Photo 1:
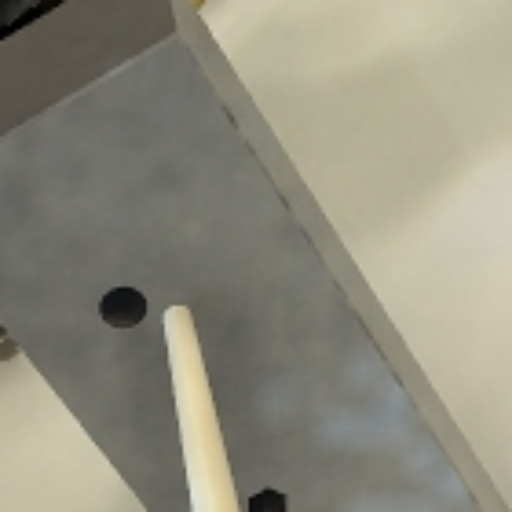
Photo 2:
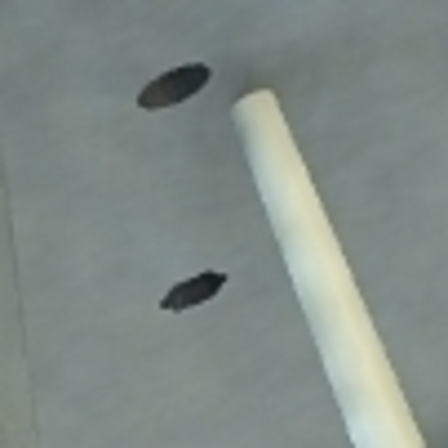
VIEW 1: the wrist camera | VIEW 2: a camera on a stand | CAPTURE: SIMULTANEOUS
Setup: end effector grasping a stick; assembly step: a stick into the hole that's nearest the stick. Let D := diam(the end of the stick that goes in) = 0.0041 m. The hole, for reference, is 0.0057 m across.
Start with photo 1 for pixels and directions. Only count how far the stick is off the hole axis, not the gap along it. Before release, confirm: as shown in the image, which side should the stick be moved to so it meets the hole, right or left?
Left
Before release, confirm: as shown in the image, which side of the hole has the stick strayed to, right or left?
Right
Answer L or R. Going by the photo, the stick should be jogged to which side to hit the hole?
L
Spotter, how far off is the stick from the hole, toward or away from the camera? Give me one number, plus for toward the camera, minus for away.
-1.2 mm
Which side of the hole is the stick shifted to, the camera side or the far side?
The far side, 1.2 mm.
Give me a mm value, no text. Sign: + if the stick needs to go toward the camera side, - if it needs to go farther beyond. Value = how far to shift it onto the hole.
1.2
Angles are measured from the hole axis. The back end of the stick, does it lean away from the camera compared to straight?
Yes
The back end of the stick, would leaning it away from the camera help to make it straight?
No
